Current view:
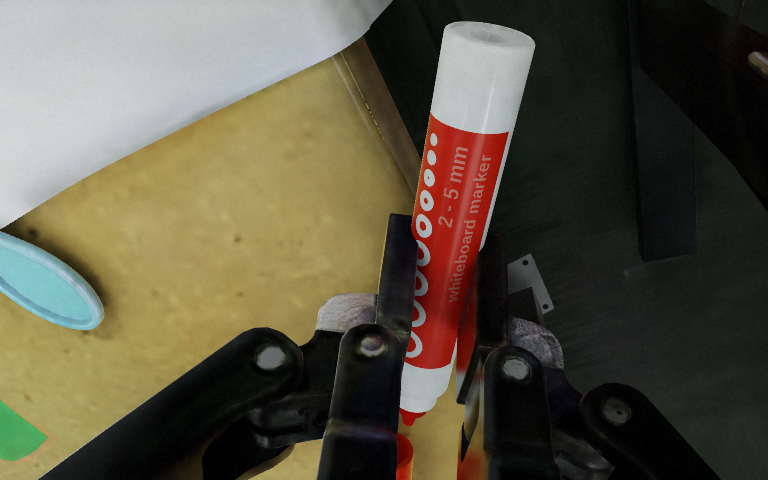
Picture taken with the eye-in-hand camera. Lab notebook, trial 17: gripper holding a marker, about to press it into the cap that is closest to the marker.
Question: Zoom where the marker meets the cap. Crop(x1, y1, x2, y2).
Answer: crop(290, 240, 530, 480)
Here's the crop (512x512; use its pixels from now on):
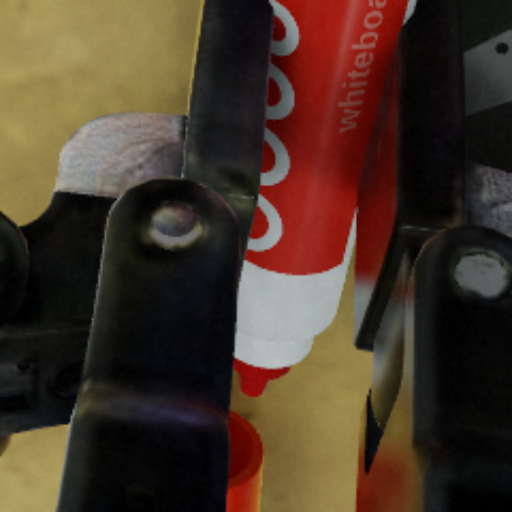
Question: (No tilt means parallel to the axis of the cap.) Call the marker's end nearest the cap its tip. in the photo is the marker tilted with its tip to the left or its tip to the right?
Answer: left
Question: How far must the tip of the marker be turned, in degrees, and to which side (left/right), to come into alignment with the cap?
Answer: 4 degrees, right
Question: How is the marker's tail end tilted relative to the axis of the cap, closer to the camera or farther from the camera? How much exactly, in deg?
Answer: closer, 2°
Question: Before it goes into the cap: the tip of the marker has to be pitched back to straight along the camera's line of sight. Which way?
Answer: Toward the lens
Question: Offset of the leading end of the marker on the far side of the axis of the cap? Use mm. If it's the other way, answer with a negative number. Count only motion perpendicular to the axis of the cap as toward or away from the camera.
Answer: -6.5
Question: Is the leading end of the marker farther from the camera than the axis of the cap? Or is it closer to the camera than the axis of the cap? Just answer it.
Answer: closer
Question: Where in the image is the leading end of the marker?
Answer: (251, 387)
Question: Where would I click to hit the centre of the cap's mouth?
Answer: (205, 445)
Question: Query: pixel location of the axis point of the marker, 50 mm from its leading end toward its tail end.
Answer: (318, 72)
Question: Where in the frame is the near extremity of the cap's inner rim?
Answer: (200, 482)
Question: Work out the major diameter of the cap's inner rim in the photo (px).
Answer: 97 px
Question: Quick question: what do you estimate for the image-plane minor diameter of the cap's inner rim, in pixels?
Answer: 71 px
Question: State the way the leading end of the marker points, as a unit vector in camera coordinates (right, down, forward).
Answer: [-0.13, 0.85, 0.51]
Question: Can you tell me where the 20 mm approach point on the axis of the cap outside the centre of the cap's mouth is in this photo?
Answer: (216, 336)
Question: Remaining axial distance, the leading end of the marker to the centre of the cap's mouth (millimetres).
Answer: 17.8 mm
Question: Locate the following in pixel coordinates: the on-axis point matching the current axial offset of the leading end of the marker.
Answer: (215, 349)
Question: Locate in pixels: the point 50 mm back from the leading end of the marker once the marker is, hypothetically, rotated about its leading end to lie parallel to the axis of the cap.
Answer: (291, 60)
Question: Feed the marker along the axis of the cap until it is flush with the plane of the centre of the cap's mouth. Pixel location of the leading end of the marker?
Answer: (240, 485)
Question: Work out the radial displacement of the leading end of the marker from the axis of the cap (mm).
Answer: 8.4 mm
